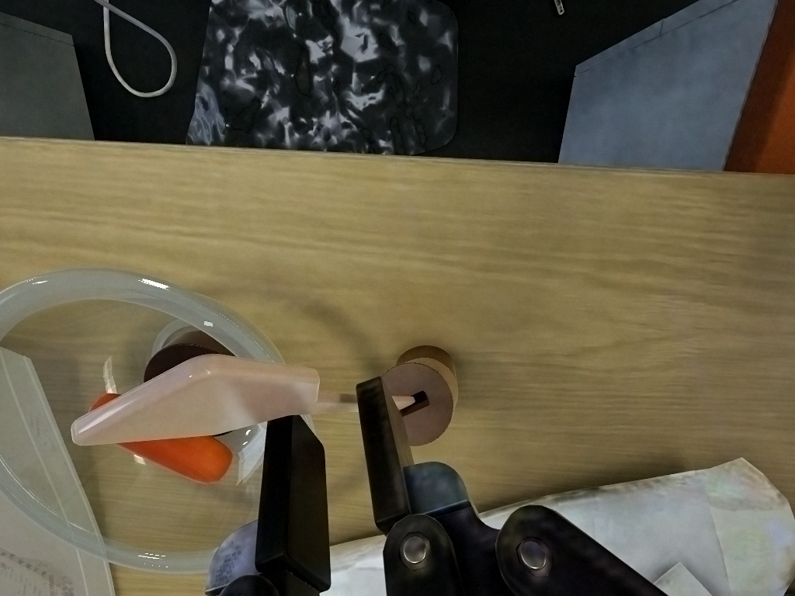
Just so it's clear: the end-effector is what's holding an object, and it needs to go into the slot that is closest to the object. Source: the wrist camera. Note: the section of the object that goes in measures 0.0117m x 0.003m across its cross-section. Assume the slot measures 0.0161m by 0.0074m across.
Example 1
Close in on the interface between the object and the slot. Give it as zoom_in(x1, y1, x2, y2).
zoom_in(350, 360, 450, 460)
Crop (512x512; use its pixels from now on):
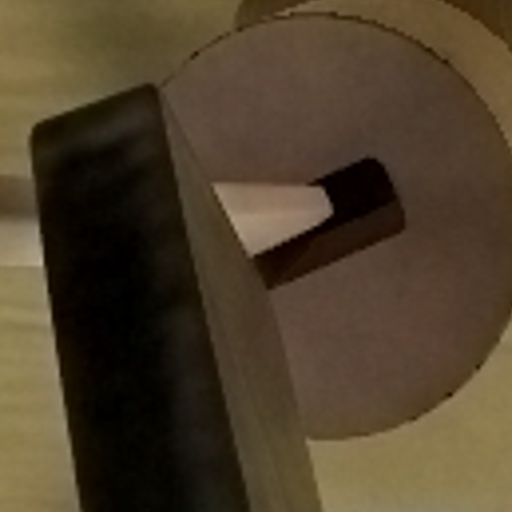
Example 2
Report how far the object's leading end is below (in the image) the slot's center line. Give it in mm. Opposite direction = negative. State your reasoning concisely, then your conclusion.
Leading end at (277, 226), slot at (316, 224)
Gap along the axis ≈ 3.8 mm
Pushed straight in, it lands at (284, 219)
Its miss has a component of 4.3 px up in the image
Scale that way ≈ 11.04 px/mm
Offset = 4.3 / 11.04 = 0.4 mm
Final answer: -0.4
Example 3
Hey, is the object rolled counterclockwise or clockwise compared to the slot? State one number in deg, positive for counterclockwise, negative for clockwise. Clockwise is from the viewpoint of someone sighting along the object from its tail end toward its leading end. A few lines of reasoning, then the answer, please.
Across its leading end, its midline runs from (270, 210) to (284, 241)
Matched to the slot, that would run from (271, 210) to (283, 242)
So it's rolled about 2° counterclockwise
Final answer: 2
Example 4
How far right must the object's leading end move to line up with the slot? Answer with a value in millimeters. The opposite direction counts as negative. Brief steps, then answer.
Leading end at (277, 226), slot at (316, 224)
Gap along the axis ≈ 3.8 mm
Pushed straight in, it lands at (284, 219)
Its miss has a component of 31.5 px left
Scale that way ≈ 10.68 px/mm
Offset = 31.5 / 10.68 = 2.9 mm
Final answer: 2.9
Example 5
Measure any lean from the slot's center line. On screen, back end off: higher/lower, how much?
Higher, 9°
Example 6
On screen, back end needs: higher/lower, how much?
Lower, 9°
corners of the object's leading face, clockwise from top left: (218, 236), (323, 185), (336, 216), (231, 267)
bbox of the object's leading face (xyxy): [218, 185, 336, 267]
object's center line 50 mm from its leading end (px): (110, 224)
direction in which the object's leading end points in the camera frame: [0.24, 0.25, 0.94]
